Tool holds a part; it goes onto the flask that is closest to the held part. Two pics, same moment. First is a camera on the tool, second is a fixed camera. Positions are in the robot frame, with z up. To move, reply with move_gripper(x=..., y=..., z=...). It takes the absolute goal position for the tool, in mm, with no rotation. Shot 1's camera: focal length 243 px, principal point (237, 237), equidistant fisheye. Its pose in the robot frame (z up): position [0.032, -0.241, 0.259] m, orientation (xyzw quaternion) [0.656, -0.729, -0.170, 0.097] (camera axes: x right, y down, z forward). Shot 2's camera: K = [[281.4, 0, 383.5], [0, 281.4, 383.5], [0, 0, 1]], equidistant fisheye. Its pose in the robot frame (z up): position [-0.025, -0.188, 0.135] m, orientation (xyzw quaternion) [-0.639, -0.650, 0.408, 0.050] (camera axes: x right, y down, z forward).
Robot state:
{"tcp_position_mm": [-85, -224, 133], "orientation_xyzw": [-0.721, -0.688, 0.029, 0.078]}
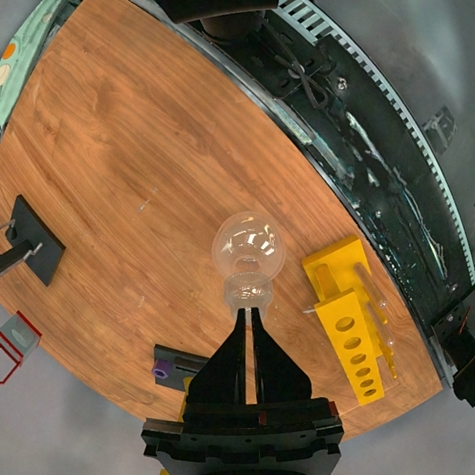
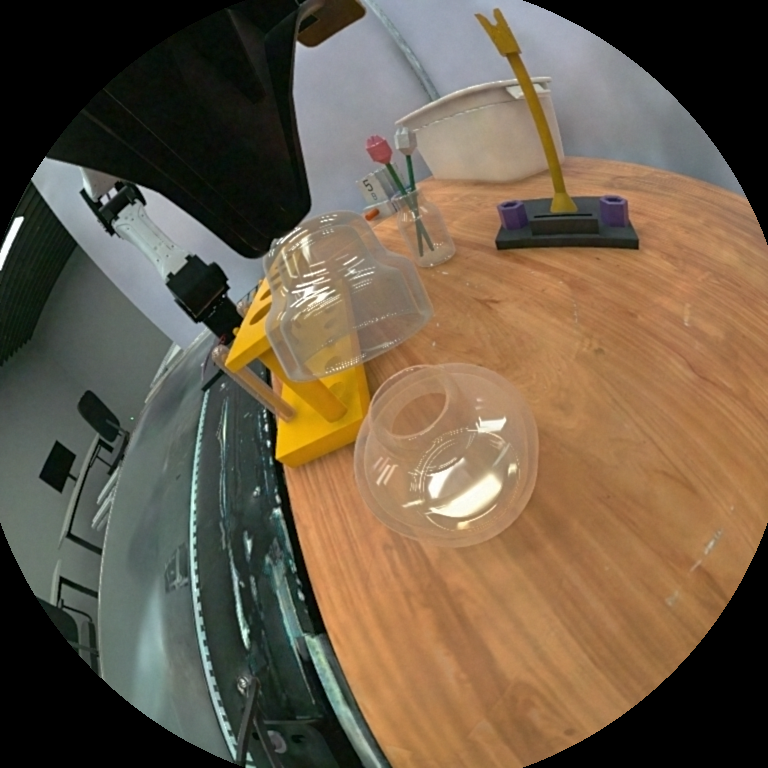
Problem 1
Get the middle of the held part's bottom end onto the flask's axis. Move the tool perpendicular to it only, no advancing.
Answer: move_gripper(x=-85, y=-222, z=133)
